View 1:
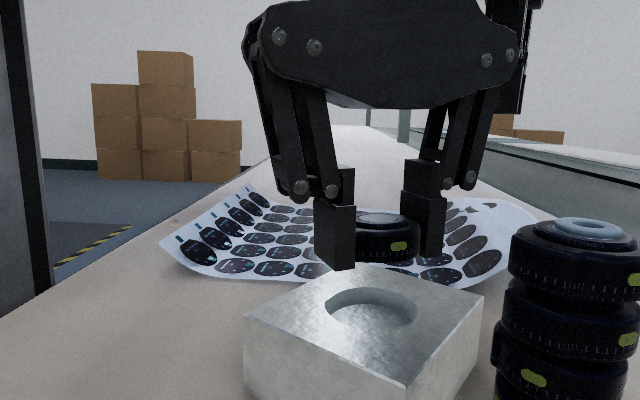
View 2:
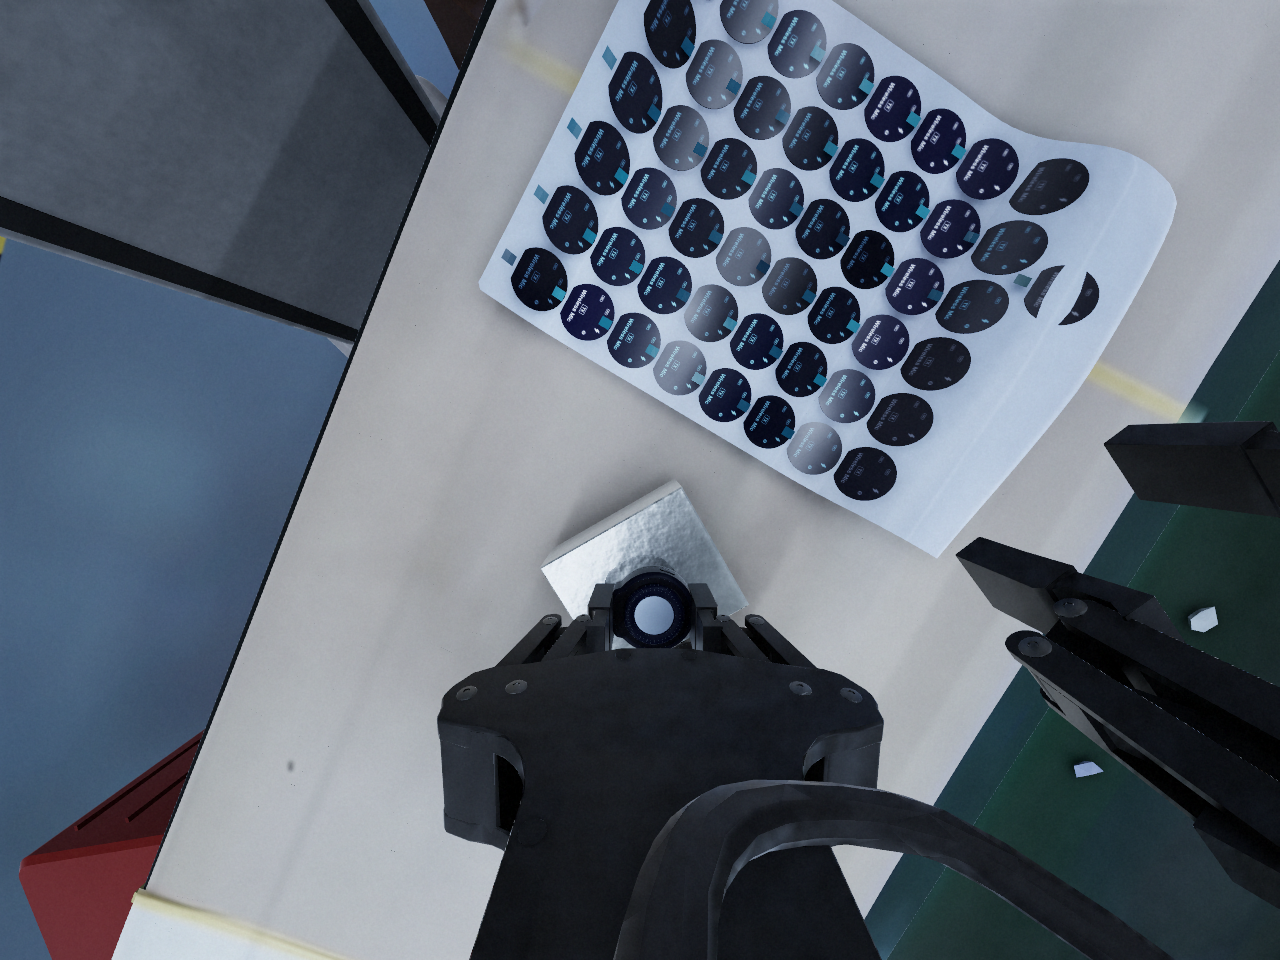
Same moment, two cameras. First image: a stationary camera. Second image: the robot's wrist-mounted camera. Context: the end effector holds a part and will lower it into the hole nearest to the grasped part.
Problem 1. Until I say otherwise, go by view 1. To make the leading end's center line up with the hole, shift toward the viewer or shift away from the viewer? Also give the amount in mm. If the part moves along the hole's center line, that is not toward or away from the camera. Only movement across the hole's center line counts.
4 mm toward

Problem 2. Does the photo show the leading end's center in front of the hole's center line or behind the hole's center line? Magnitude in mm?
4 mm behind

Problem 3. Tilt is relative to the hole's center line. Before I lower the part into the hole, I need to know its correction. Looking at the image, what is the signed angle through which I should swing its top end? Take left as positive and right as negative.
-3°

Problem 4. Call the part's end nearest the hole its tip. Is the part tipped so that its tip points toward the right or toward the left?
Its tip points toward the right.

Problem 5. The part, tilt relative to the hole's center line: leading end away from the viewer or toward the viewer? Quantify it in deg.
2 degrees toward

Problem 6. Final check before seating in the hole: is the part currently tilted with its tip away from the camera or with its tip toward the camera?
It is tilted with its tip 2° toward the camera.
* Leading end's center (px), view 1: x=375, y=251
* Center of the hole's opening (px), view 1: x=371, y=306
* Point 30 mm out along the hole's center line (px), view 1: x=375, y=226
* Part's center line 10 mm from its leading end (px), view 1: x=375, y=224
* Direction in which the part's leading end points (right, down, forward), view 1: [0.01, 0.99, 0.16]
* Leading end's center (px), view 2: x=650, y=602
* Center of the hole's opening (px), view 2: x=642, y=590
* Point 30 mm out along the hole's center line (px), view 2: x=644, y=624
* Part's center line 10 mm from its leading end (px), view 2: x=651, y=613
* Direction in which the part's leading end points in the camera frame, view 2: [0.00, -0.06, 1.00]
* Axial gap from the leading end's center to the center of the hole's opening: 19 mm
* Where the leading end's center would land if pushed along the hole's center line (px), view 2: x=648, y=583
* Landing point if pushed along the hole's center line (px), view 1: x=372, y=301

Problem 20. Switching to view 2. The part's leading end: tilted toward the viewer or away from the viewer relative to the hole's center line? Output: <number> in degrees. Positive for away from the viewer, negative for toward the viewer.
3

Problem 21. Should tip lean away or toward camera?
toward
